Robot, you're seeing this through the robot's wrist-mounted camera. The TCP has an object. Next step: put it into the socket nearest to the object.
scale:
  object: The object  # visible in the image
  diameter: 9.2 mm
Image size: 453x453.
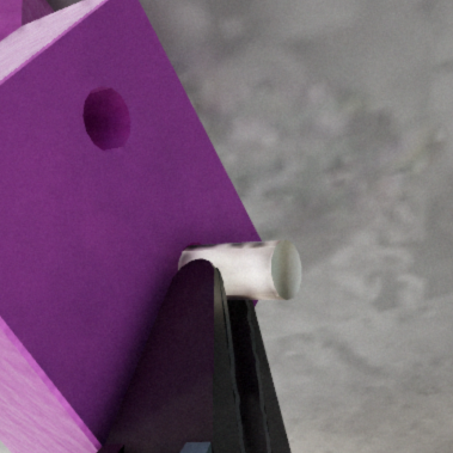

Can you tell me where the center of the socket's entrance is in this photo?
[196, 271]
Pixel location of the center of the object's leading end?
[195, 271]
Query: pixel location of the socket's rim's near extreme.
[177, 271]
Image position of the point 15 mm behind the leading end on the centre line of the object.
[271, 270]
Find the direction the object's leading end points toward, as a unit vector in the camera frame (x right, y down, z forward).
[-0.74, 0.12, 0.66]
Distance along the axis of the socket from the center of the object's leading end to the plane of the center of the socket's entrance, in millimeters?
2 mm
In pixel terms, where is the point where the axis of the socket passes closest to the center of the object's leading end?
[203, 271]
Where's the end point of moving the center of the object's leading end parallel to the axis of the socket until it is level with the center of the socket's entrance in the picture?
[187, 271]
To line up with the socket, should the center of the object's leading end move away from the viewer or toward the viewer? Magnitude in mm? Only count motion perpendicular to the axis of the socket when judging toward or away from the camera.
Away, 2 mm
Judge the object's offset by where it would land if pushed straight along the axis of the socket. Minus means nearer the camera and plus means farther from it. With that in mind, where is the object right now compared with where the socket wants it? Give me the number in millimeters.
-2 mm
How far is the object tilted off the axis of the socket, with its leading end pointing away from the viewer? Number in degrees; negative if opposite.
1
